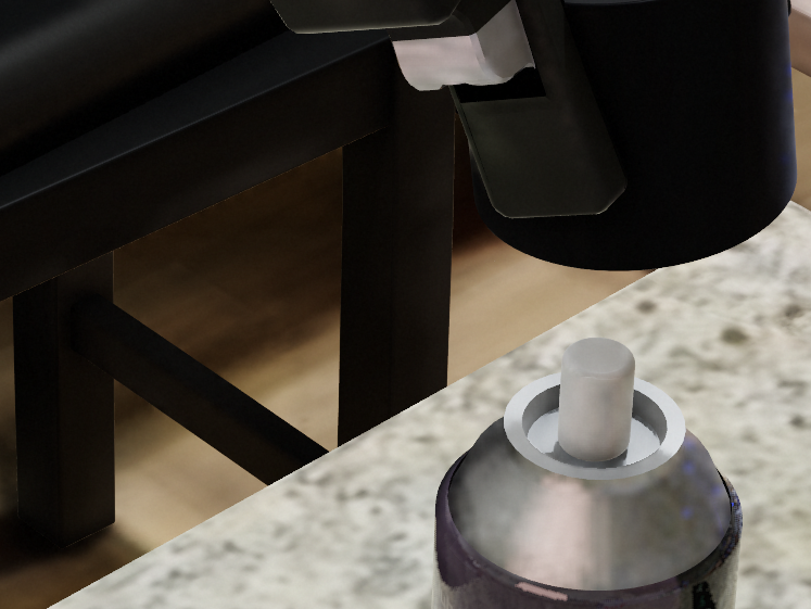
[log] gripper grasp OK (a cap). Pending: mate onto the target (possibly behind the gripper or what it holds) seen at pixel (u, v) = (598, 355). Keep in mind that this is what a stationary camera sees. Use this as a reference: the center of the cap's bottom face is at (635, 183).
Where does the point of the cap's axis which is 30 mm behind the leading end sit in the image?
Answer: (622, 18)
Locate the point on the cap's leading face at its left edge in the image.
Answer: (474, 189)
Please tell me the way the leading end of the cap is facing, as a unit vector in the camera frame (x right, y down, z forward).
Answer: [0.09, 0.82, 0.57]
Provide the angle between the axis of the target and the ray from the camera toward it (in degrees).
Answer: 54°
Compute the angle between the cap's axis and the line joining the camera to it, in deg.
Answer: 58°
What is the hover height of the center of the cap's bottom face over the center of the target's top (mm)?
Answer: 32 mm
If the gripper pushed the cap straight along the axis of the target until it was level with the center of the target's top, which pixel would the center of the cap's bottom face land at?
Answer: (624, 346)
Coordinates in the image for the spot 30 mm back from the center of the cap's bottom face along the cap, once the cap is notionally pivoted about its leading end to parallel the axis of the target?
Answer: (646, 22)
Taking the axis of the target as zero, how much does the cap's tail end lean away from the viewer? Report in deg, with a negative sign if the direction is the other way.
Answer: 2
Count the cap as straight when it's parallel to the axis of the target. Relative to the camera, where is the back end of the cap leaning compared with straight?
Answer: Away from the camera
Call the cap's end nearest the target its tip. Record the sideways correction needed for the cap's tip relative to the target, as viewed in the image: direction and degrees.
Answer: Left, 7°
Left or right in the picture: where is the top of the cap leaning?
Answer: Left
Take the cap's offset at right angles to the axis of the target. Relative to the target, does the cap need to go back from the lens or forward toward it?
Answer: Forward toward the lens, 3 mm.
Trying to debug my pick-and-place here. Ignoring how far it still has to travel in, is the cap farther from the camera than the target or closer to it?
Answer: Farther
